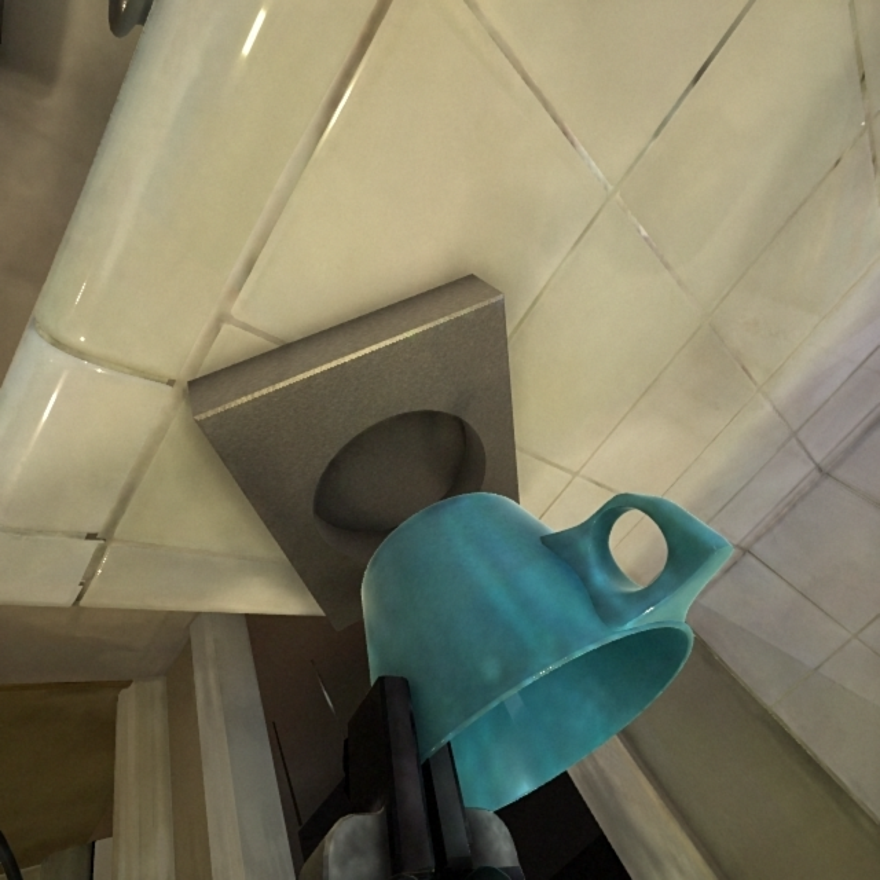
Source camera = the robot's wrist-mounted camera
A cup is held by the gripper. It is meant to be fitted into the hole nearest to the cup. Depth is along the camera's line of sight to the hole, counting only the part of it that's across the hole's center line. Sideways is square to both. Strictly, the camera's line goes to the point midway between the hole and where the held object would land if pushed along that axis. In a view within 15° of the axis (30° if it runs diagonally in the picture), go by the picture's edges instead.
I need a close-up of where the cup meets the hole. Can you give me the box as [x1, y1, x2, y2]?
[120, 270, 610, 760]
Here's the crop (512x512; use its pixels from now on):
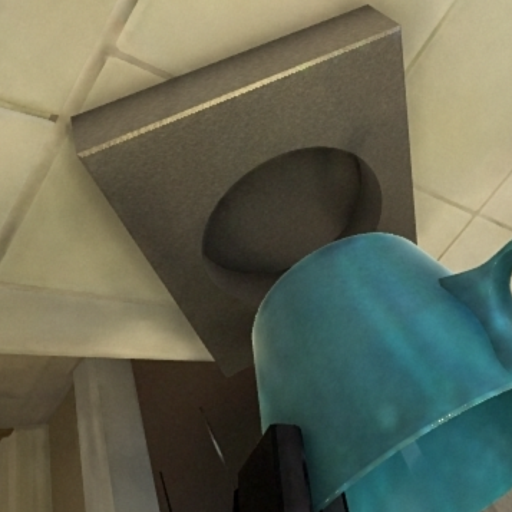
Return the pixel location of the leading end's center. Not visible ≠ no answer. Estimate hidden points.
(343, 302)
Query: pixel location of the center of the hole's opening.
(299, 231)
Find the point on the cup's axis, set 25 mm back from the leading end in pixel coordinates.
(377, 361)
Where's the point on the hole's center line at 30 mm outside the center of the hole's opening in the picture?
(333, 285)
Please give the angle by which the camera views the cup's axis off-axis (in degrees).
57
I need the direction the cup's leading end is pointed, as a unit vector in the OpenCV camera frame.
[-0.42, -0.56, 0.71]
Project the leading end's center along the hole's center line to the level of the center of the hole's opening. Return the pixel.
(303, 238)
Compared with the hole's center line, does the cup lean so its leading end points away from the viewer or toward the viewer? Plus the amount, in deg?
1 degree away
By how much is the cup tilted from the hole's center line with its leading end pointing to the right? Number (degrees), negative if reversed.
+1
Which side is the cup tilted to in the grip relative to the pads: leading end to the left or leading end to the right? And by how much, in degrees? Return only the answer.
15 degrees left
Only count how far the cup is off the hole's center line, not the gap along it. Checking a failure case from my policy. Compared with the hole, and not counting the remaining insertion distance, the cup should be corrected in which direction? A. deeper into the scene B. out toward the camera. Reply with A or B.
B
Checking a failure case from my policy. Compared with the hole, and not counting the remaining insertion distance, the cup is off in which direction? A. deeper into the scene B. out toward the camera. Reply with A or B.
A
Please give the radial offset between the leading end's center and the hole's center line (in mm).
5
